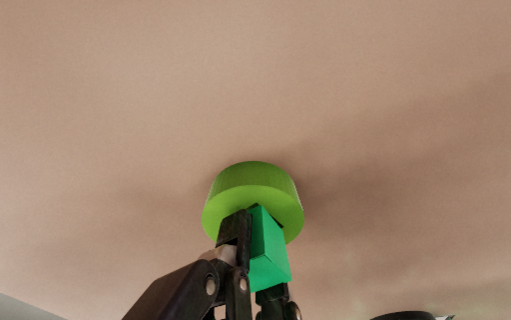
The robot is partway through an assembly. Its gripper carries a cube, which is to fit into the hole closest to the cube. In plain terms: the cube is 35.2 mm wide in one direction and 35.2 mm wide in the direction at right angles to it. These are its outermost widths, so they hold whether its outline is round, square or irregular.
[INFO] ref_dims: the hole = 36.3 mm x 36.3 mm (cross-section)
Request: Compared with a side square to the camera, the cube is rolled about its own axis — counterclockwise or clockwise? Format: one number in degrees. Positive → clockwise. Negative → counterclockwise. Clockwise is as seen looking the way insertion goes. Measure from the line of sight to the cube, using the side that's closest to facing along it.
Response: -31
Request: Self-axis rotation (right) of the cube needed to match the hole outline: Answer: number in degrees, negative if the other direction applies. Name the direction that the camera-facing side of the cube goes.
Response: -8
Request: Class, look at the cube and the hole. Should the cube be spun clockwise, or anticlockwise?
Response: anticlockwise
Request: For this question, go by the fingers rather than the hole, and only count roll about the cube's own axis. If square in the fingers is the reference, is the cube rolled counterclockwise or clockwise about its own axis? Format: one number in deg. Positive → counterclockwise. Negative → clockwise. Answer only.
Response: -7
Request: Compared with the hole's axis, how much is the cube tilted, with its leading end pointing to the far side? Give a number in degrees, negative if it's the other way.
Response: 1
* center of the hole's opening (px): (253, 225)
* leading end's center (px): (253, 226)
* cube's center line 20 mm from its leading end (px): (253, 251)
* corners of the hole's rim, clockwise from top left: (221, 223), (256, 202), (284, 227), (250, 243)
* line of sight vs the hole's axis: 53 degrees
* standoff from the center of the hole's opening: 2.6 mm
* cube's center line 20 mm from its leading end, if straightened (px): (252, 252)
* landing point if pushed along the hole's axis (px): (253, 223)
